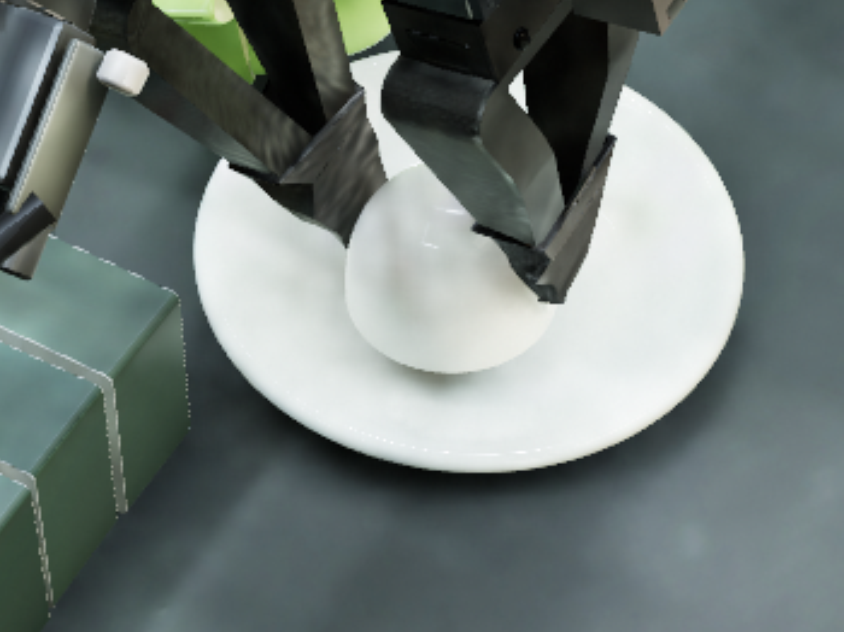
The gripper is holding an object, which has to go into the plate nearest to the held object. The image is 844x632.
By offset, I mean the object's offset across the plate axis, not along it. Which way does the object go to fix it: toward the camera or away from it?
Away from the camera, 13 mm.

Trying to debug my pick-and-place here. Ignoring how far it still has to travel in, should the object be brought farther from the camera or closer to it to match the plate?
Farther

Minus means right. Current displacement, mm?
4 mm

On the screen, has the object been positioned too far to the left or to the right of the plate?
It has been positioned too far to the left.

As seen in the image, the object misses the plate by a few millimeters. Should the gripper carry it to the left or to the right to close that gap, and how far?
To the right, 4 mm
